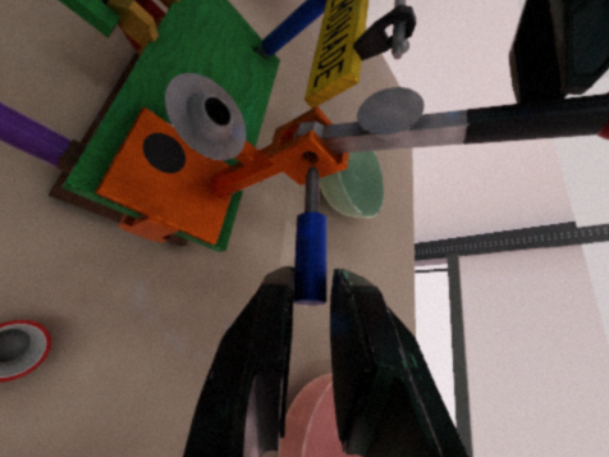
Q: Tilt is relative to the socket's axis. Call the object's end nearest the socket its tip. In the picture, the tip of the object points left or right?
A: left
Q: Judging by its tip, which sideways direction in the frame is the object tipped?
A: Left
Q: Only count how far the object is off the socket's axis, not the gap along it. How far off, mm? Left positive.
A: -2 mm
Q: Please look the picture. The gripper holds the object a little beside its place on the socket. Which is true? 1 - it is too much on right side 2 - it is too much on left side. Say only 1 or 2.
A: 1
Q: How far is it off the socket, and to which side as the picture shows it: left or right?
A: 2 mm to the right
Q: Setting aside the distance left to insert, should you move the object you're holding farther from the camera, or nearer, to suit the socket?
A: Nearer
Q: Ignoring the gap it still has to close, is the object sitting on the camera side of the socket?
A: No
